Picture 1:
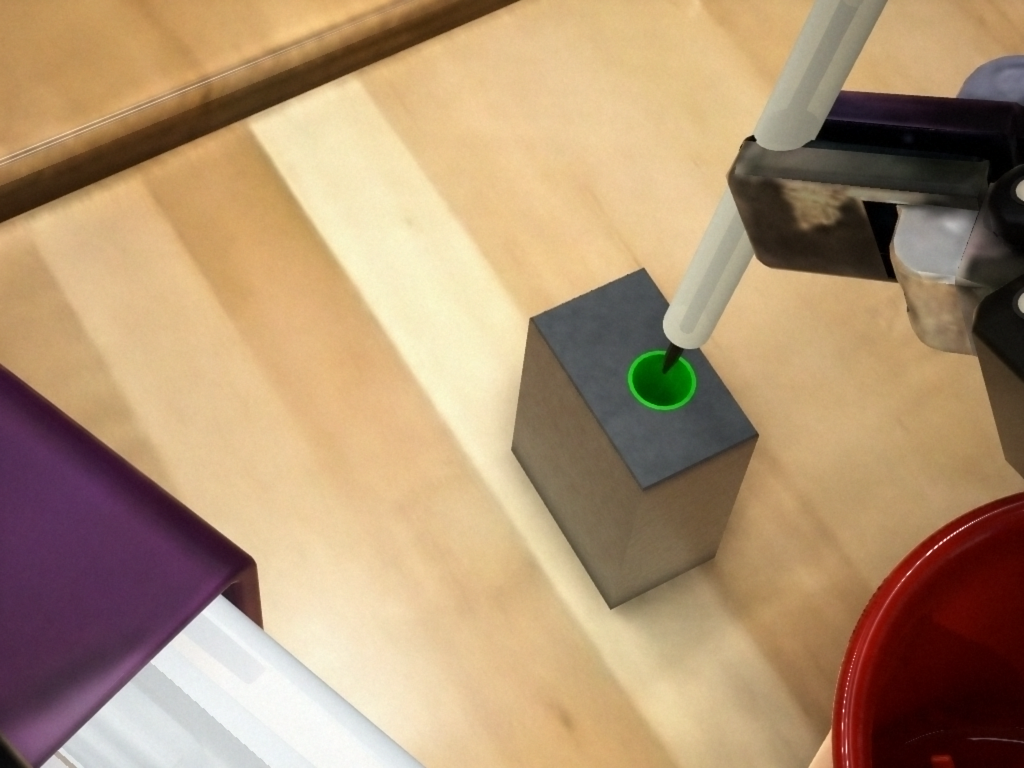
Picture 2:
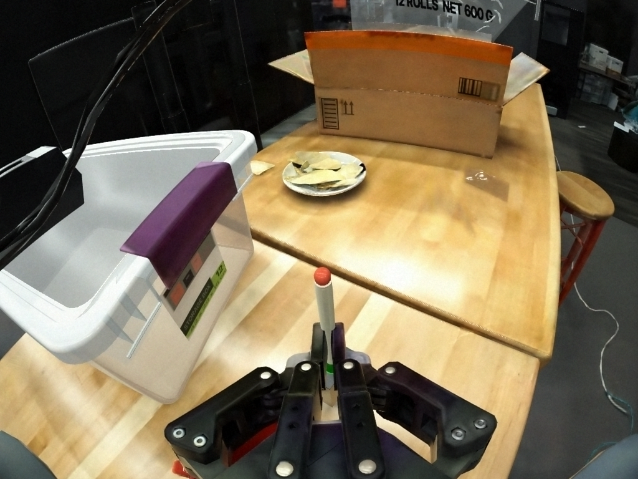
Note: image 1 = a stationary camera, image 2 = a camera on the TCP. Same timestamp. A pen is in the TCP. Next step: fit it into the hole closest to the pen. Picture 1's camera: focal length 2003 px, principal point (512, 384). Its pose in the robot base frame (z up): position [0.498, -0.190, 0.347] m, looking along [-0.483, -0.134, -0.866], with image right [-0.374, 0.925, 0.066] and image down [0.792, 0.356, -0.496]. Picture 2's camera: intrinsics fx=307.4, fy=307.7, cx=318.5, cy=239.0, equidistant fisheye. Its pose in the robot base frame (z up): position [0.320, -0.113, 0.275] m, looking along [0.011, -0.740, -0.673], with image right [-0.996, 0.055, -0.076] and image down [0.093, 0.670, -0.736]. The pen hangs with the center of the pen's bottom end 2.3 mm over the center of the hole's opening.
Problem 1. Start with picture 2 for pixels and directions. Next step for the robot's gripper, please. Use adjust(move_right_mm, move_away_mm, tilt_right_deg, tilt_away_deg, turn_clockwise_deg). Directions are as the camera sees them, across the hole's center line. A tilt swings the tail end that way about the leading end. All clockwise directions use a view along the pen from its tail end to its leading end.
adjust(-0.3, 0.0, 0, 6, 0)
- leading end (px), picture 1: (664, 371)
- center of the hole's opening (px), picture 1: (662, 380)
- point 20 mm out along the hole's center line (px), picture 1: (678, 319)
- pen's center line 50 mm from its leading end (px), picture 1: (741, 218)
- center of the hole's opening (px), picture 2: (331, 367)
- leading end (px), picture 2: (332, 365)
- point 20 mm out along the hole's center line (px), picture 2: (330, 356)
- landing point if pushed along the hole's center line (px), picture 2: (332, 367)
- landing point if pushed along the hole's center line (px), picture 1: (662, 378)
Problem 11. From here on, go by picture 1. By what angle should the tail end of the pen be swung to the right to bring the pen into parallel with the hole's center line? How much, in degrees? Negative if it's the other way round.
-6
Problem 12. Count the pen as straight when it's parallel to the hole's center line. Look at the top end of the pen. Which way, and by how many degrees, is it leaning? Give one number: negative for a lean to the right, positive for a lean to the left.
-6°
